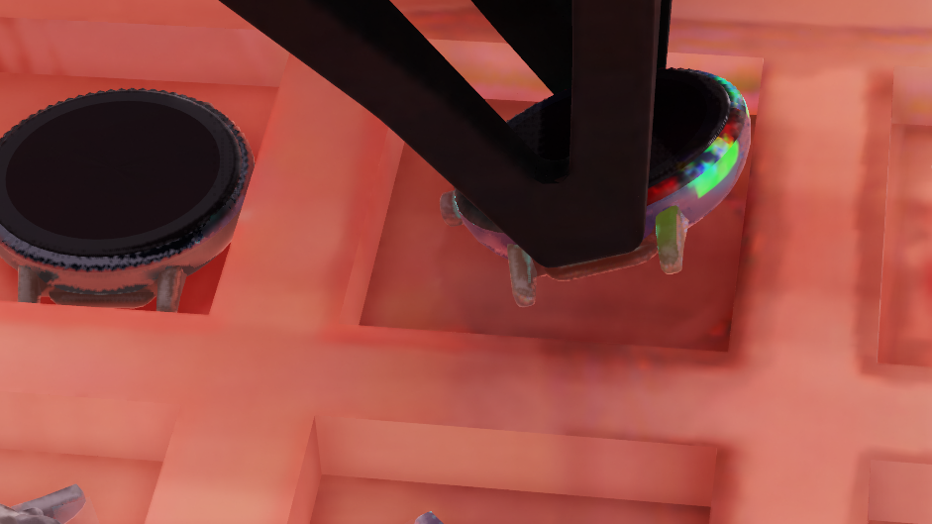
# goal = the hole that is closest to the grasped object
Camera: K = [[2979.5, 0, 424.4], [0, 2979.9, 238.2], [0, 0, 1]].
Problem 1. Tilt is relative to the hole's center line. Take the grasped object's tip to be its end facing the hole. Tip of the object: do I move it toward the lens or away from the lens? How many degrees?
Away from the lens, 12°

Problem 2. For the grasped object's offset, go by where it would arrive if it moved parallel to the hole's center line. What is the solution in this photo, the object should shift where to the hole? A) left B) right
A

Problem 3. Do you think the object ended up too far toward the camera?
Yes

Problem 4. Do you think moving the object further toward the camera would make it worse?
Yes

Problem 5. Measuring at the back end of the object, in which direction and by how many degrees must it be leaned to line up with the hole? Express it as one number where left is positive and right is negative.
-17°

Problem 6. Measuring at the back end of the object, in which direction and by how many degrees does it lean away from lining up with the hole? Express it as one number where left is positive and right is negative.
+17°
